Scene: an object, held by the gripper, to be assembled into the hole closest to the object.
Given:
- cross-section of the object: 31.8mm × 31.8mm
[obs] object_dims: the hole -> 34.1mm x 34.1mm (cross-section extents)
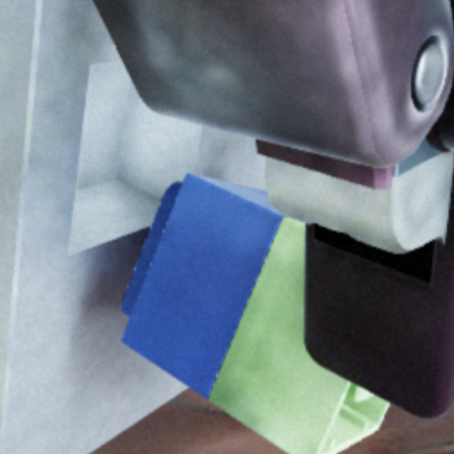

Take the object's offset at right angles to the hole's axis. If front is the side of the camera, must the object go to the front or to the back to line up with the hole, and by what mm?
To the front, 12.8 mm.

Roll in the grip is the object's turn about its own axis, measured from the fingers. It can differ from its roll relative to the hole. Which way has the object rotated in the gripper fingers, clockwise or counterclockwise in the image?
Clockwise

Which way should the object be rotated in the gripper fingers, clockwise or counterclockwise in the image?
Counterclockwise

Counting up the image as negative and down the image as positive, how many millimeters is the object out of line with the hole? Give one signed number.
+14.3 mm

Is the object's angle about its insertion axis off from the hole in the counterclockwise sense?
No.

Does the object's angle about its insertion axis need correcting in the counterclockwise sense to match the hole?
Yes.
